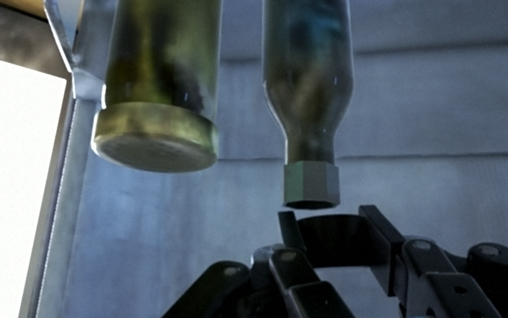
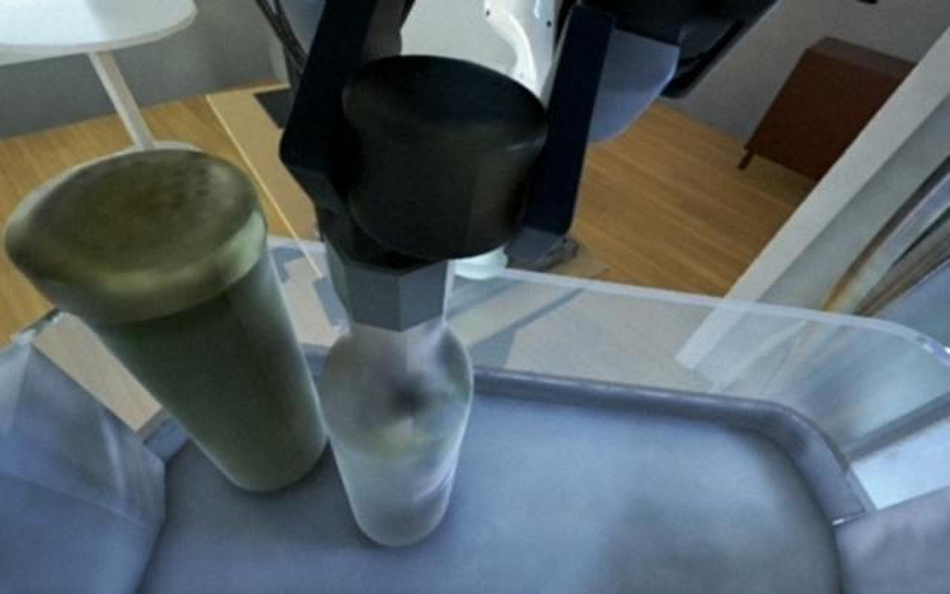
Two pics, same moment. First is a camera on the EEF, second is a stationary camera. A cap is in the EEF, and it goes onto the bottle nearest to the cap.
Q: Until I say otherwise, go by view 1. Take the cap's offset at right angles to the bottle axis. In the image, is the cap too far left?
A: No
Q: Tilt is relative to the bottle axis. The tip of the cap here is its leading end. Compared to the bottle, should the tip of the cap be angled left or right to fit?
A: Right.
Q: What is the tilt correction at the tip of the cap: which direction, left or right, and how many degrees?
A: Right, 3°
